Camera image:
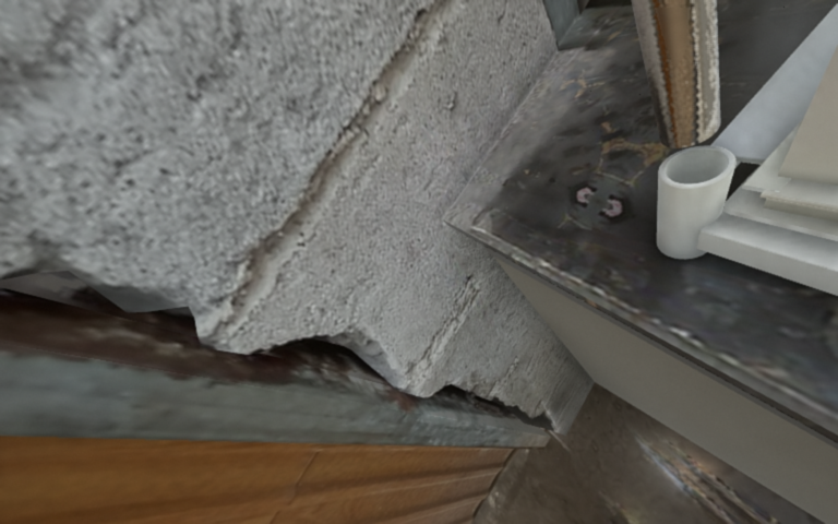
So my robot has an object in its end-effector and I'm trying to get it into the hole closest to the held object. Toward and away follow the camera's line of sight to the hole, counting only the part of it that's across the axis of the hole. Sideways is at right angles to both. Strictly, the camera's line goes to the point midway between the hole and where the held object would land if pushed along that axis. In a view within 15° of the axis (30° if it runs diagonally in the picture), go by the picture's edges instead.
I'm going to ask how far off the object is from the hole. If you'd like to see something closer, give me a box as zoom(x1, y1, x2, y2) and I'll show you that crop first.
zoom(538, 0, 838, 300)
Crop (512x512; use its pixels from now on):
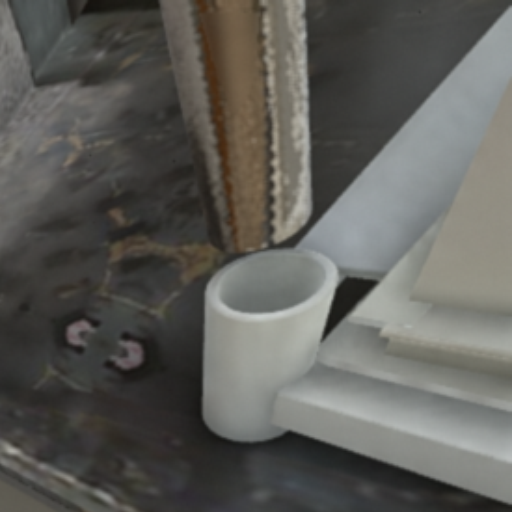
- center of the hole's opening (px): (267, 282)
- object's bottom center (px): (257, 223)
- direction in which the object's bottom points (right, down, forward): [0.66, 0.48, 0.58]
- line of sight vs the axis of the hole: 43°
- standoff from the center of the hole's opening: 9.2 mm
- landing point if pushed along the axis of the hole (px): (253, 256)
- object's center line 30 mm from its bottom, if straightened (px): (273, 81)
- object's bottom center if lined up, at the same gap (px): (272, 250)
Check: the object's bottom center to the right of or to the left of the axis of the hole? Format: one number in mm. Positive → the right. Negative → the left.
-2.9
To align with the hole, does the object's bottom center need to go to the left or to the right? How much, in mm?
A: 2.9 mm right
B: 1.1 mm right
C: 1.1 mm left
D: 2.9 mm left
A
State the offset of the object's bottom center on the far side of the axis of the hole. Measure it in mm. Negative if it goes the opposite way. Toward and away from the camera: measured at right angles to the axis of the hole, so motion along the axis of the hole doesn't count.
8.3
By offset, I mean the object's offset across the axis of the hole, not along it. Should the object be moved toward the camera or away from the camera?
toward the camera
